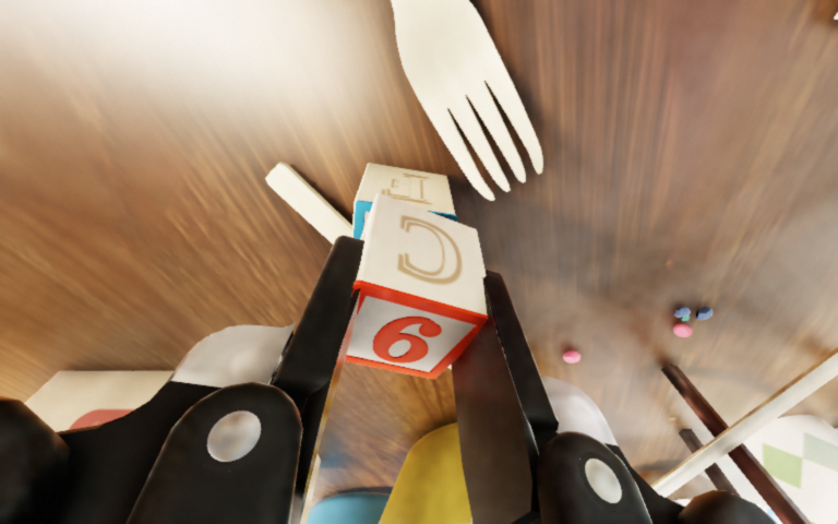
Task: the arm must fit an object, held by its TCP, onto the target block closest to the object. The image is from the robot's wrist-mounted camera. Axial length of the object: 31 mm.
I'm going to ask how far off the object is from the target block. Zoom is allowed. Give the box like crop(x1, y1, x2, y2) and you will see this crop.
crop(260, 170, 510, 420)
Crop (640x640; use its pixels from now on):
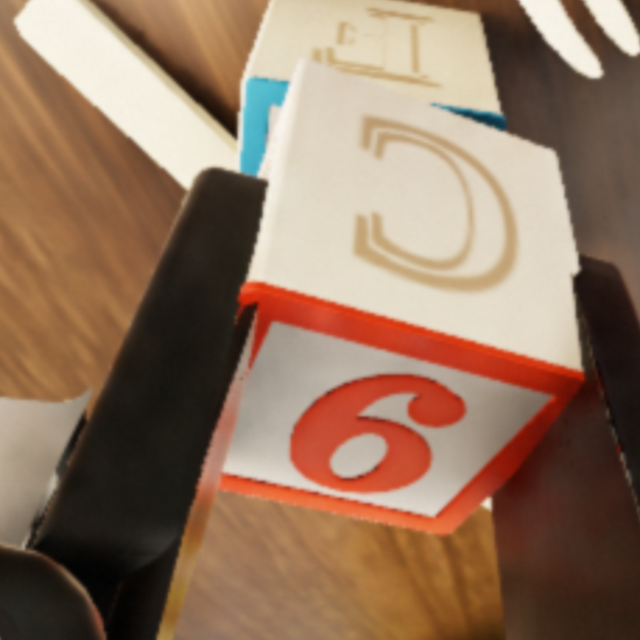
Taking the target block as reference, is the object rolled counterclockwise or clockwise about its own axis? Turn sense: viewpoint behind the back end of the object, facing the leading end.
Clockwise
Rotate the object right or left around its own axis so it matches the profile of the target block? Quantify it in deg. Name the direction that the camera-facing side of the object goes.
13° left
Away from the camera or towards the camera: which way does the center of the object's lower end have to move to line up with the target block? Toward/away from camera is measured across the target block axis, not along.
Away
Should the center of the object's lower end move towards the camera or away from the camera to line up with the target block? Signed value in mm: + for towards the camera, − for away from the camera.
-2
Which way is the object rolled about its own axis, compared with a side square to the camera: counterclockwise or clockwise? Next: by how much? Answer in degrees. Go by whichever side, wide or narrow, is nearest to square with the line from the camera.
17° clockwise
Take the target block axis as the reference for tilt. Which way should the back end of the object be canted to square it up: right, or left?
It should be canted right.
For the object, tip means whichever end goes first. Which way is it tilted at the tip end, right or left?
right
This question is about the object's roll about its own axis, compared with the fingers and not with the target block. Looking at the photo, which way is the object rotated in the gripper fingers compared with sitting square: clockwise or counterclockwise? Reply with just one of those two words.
clockwise
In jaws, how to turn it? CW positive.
-6°
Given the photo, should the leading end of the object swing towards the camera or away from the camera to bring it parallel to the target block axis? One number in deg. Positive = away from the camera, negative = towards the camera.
7
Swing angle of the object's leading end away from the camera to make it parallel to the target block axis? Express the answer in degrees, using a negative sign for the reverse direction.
7
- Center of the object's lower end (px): [383, 202]
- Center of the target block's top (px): [358, 204]
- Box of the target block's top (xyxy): [228, 75, 508, 308]
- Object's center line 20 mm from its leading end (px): [370, 340]
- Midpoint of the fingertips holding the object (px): [391, 288]
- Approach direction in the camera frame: [0.00, -0.59, 0.81]
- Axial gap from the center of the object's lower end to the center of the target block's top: 2 mm
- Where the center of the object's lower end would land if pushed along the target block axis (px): [383, 191]
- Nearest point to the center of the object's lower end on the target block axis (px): [357, 216]
